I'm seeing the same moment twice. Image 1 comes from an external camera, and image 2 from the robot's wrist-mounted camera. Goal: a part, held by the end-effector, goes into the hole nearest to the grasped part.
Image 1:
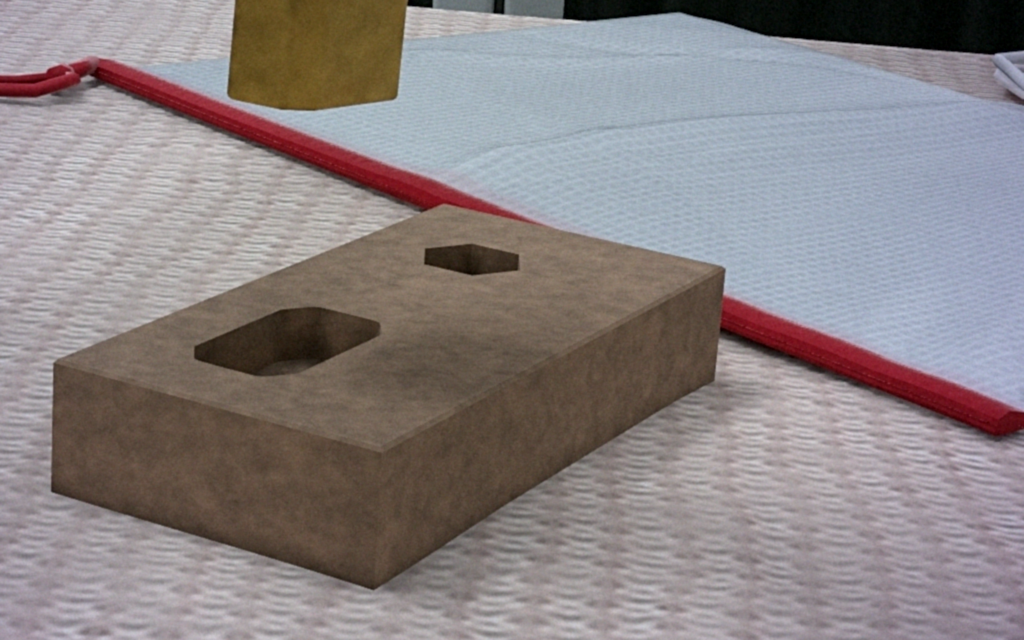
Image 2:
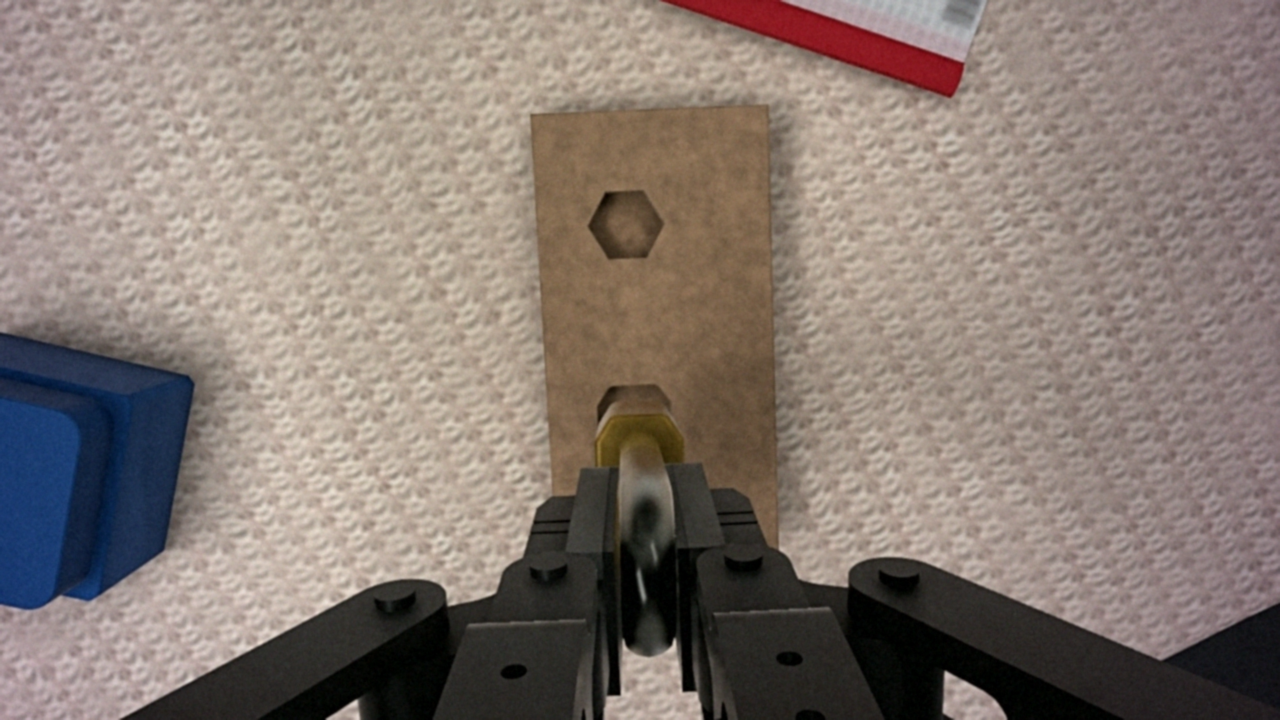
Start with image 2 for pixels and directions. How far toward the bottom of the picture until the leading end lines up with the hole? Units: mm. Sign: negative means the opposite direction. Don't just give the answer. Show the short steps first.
Leading end at (638, 475), hole at (636, 451)
Gap along the axis ≈ 42.9 mm
Pushed straight in, it lands at (634, 435)
Its miss has a component of 15.6 px toward the top of the picture
Scale that way ≈ 3.41 px/mm
Offset = 15.6 / 3.41 = 4.6 mm
So: +4.6

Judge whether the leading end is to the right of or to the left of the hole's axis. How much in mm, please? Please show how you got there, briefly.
Leading end at (638, 475), hole at (636, 451)
Gap along the axis ≈ 42.9 mm
Pushed straight in, it lands at (634, 435)
Its miss has a component of 2.0 px to the left
Scale that way ≈ 3.48 px/mm
Offset = 2.0 / 3.48 = 0.6 mm
So: 0.6 mm left

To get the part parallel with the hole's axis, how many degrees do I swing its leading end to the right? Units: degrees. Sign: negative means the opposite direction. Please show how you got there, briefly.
Leading end at (638, 475)
50 mm back along its center line: (642, 521)
If it were straight, that would be at (646, 546)
The difference has a component of 3.1 px to the left
At about 5.47 px/mm, that's 3.1 / 5.47 = 0.6 mm
Its tail end leans asin(0.6 / 50) = 1° that way, so its leading end points to the right
So: -1

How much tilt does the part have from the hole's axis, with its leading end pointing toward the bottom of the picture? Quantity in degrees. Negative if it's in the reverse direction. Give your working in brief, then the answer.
Leading end at (638, 475)
50 mm back along its center line: (642, 521)
If it were straight, that would be at (646, 546)
The difference has a component of 25.2 px toward the top of the picture
At about 5.27 px/mm, that's 25.2 / 5.27 = 4.8 mm
Its tail end leans asin(4.8 / 50) = 6° that way, so its leading end points toward the bottom of the picture
So: +6
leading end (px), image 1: (313, 97)
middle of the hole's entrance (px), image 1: (289, 340)
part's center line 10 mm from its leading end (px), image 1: (319, 40)
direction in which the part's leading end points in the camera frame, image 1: [-0.11, 0.97, 0.23]
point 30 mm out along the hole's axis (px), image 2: (639, 479)
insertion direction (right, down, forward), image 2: [-0.03, -0.14, 0.99]
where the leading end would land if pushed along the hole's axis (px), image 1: (302, 333)

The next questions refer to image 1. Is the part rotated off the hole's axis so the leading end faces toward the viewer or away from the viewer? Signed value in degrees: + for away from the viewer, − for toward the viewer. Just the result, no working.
-5

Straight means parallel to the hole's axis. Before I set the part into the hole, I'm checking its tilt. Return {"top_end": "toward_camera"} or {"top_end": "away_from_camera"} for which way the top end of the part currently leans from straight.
{"top_end": "away_from_camera"}
